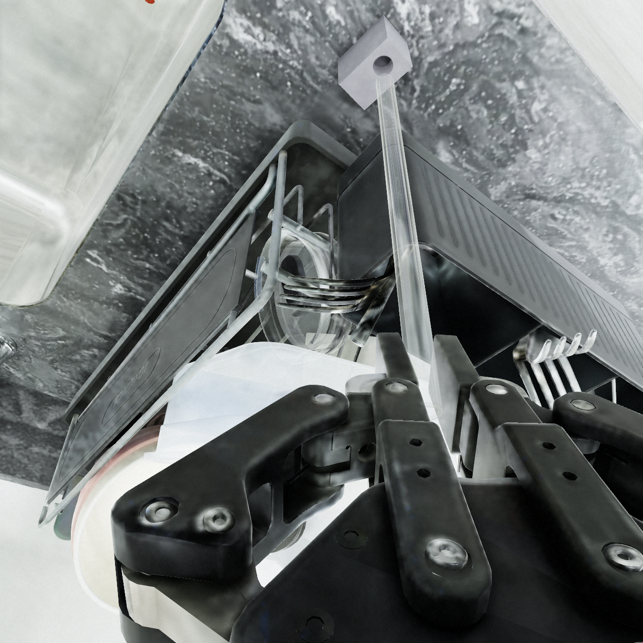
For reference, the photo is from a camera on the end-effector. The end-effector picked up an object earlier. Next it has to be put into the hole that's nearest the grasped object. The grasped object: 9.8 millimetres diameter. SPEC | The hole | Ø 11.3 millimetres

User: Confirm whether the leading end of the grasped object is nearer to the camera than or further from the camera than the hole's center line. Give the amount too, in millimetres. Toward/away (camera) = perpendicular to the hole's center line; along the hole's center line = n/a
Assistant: further, 4 mm

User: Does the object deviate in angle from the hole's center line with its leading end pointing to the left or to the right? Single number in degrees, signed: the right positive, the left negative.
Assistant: 1

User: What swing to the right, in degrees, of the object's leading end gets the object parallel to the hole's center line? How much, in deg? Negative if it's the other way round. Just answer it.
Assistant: -1

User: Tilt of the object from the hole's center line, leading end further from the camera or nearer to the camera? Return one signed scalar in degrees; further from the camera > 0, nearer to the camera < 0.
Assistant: -1
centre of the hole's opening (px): (383, 66)
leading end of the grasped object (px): (384, 82)
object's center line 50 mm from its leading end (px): (390, 130)
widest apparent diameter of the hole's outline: 21 px
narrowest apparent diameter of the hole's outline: 20 px
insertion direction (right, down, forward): [0.01, -0.76, 0.65]
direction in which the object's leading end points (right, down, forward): [0.02, -0.77, 0.64]
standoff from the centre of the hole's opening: 10 mm
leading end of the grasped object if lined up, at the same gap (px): (384, 74)
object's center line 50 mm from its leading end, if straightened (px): (391, 129)
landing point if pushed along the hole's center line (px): (383, 73)
